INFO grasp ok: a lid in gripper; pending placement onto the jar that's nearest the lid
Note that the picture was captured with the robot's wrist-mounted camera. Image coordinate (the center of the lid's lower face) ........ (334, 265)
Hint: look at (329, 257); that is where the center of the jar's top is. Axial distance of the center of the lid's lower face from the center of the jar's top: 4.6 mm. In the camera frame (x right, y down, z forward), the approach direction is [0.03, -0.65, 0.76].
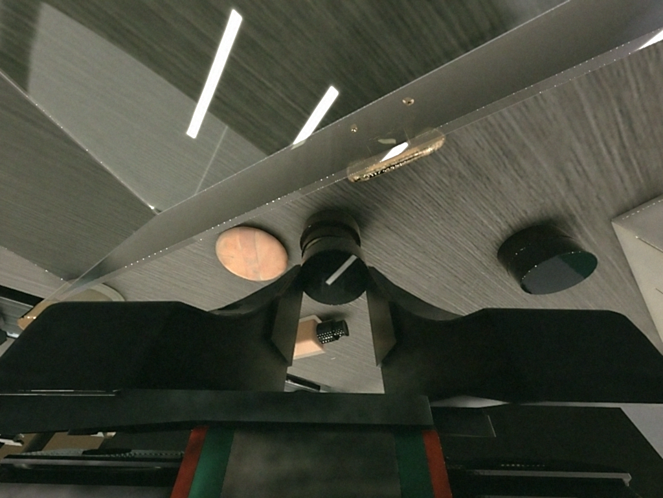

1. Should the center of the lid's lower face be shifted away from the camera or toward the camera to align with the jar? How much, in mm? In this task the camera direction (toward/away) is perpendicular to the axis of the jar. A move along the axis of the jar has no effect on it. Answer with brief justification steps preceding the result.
Leading end at (334, 265), jar at (329, 257)
Gap along the axis ≈ 4.6 mm
Pushed straight on, it lands at (334, 260)
Its miss has a component of 2.9 px away from the camera
Scale that way ≈ 1.04 px/mm
Offset = 2.9 / 1.04 = 2.8 mm
Answer: Toward, 2.8 mm
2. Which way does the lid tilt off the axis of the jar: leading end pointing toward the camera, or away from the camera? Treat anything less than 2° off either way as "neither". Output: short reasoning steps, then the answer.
If it were straight, the lid would be seen about 45° from end-on
It's seen about 35° from end-on
Its back end leans 45 - 35 = 10° toward the camera, so its leading end points away from the camera
Answer: Away
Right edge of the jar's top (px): (358, 258)
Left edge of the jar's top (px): (301, 256)
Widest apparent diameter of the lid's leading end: 65 px
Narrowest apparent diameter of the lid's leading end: 53 px
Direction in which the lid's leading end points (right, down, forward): [0.02, -0.52, 0.86]
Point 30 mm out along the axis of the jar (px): (328, 292)
